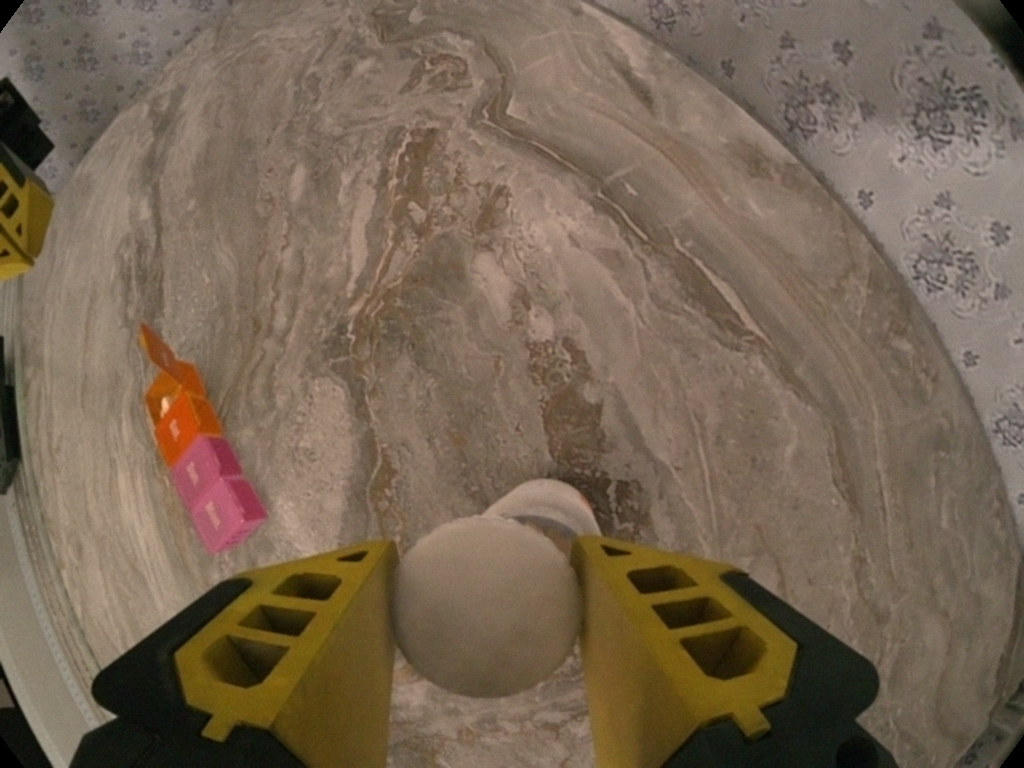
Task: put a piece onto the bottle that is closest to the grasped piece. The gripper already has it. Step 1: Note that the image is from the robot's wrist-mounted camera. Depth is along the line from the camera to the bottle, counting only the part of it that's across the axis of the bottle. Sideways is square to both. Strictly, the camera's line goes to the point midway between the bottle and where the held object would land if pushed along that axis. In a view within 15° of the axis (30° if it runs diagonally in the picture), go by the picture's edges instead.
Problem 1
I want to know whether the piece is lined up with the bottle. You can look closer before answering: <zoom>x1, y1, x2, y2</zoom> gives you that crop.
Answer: <zoom>310, 398, 680, 768</zoom>
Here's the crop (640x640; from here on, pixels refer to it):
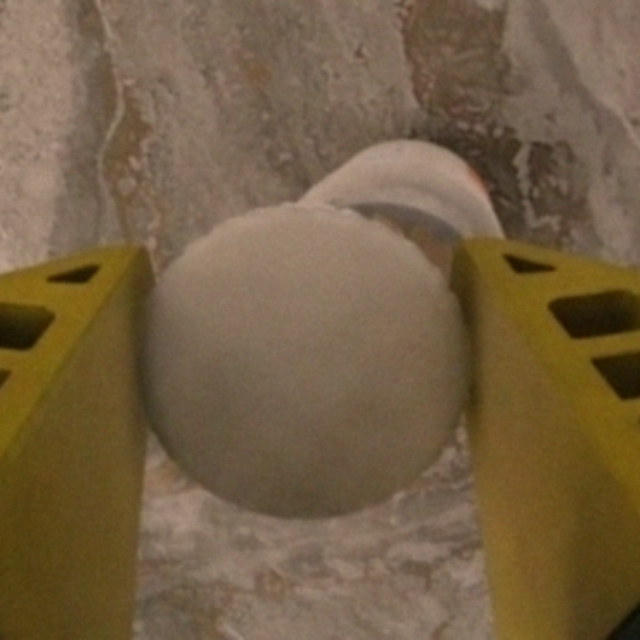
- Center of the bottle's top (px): [379, 313]
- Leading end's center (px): [303, 347]
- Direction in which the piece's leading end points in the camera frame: [-0.05, 0.30, 0.95]
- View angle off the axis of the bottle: 18°
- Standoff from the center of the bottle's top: 12.1 mm
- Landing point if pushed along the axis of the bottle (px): [318, 321]
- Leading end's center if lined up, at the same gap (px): [370, 339]

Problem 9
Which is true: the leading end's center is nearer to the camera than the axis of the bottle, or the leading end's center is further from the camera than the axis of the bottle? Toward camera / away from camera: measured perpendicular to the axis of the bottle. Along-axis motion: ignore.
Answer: Further

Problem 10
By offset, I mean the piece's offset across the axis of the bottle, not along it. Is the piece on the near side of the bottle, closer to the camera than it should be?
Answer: No

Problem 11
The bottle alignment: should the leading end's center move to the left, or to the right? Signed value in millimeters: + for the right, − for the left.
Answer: +8.0

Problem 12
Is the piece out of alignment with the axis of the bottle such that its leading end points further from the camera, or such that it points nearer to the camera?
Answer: Further

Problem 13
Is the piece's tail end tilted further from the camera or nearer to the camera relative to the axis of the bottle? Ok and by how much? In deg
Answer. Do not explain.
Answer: 12° nearer

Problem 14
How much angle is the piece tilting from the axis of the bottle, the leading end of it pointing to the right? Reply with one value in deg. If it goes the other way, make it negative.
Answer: -6

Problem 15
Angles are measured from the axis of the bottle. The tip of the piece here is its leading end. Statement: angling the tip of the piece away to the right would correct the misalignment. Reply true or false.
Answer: true
